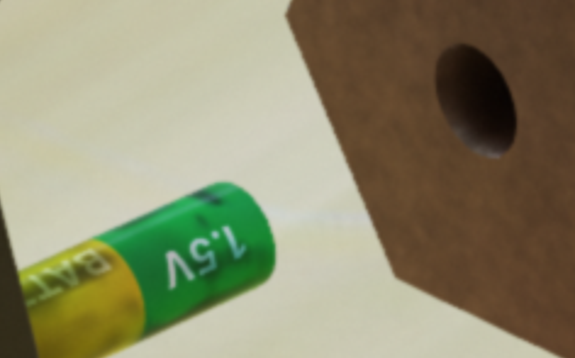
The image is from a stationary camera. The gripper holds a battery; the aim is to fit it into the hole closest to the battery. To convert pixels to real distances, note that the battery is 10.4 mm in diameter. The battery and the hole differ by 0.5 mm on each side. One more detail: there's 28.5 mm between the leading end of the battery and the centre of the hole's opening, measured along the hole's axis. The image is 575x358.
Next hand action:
Move the battery 2.1 mm toward the top of the picture and 1.9 mm toward the viewer. Then guide it straight in.
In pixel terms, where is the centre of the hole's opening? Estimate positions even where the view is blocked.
(475, 100)
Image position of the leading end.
(242, 232)
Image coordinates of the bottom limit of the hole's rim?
(500, 155)
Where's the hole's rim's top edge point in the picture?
(450, 45)
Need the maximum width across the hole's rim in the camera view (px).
121
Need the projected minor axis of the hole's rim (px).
70
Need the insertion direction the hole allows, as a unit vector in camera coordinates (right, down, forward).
[0.77, -0.35, 0.54]
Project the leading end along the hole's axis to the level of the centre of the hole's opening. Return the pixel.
(473, 125)
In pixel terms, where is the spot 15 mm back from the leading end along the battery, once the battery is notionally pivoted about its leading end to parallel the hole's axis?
(114, 290)
